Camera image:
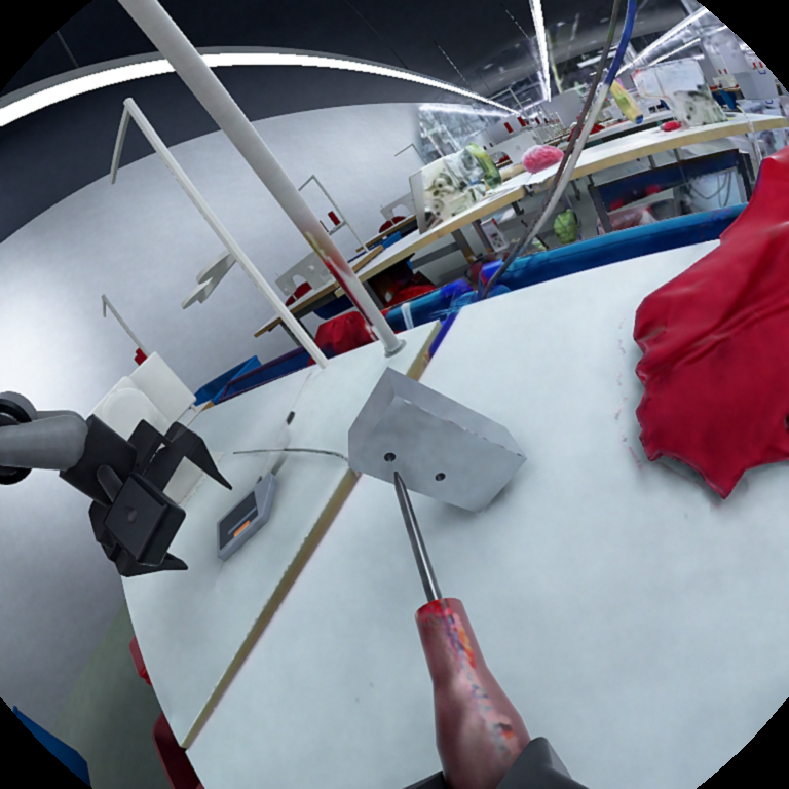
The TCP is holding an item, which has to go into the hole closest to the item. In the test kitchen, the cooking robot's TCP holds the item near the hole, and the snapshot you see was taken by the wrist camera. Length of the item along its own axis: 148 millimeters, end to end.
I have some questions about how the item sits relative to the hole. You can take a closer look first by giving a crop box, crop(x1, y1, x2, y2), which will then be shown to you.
crop(340, 430, 450, 540)
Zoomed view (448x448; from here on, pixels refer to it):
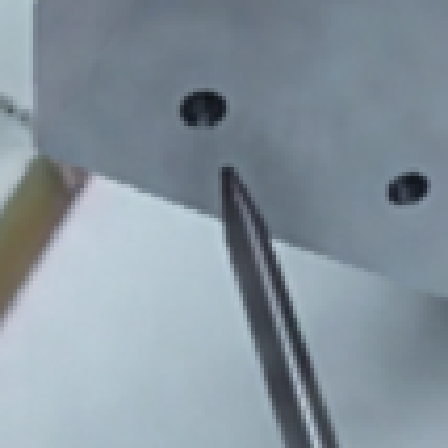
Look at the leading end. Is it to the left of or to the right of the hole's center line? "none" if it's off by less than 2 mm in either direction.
none
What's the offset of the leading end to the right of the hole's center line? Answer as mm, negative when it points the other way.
+1.4
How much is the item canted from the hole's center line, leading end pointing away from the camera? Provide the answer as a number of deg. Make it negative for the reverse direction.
+4
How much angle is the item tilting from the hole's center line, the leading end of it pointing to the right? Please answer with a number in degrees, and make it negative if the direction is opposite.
-3
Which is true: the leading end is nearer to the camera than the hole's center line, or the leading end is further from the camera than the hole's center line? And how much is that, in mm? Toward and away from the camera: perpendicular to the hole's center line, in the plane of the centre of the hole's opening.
Further, 8.1 mm
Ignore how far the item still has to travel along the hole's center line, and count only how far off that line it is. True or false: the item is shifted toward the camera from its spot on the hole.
False
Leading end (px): (227, 172)
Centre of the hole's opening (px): (203, 109)
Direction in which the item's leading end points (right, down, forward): [-0.17, -0.38, 0.91]
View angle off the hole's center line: 38°
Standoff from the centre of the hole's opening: 2.2 mm
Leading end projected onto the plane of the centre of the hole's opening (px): (225, 160)
